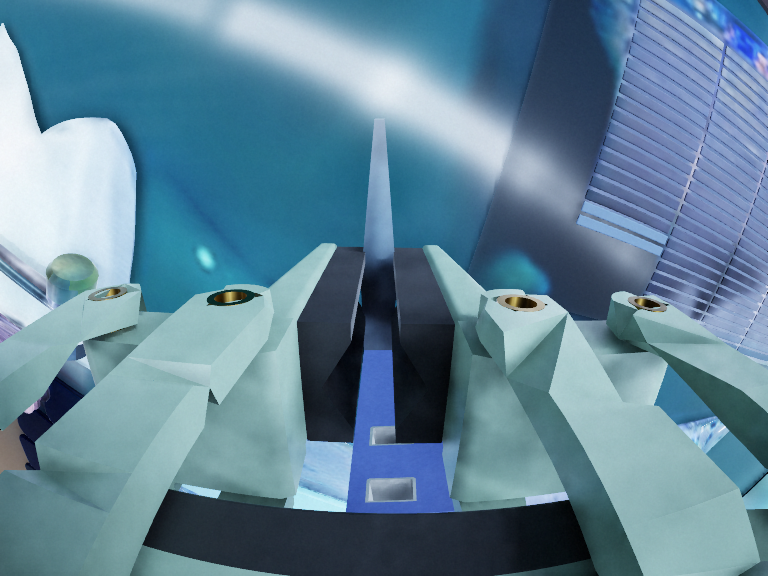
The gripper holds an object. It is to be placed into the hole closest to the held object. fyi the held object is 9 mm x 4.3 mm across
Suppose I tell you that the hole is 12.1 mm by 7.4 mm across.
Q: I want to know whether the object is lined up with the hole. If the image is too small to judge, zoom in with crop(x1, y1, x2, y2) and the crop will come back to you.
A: crop(290, 160, 600, 470)
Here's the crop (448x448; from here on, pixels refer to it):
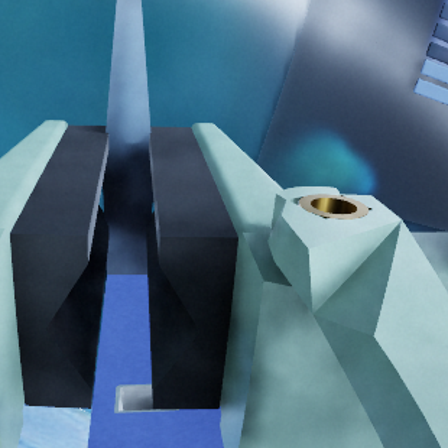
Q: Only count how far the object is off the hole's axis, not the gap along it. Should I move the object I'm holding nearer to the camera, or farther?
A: I should move it nearer.
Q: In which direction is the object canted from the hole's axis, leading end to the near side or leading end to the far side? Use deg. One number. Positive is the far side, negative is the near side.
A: 3
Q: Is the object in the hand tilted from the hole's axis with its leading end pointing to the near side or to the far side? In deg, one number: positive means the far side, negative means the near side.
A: 3
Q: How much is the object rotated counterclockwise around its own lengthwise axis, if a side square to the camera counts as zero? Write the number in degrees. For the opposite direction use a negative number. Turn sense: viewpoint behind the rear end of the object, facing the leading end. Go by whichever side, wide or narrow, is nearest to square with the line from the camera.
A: 0
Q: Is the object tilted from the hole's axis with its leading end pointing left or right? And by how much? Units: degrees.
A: 5° left
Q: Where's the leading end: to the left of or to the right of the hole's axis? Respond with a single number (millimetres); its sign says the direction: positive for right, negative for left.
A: -1
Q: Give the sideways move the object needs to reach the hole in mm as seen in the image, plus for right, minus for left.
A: +1 mm
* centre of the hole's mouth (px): [146, 397]
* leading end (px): [127, 269]
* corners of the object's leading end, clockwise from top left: [107, 263], [148, 263], [148, 275], [106, 275]
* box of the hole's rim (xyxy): [118, 384, 175, 410]
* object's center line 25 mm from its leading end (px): [128, 153]
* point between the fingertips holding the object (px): [128, 186]
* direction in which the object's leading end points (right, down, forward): [-0.01, 0.88, 0.47]
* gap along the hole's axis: 30 mm
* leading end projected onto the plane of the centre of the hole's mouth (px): [139, 376]
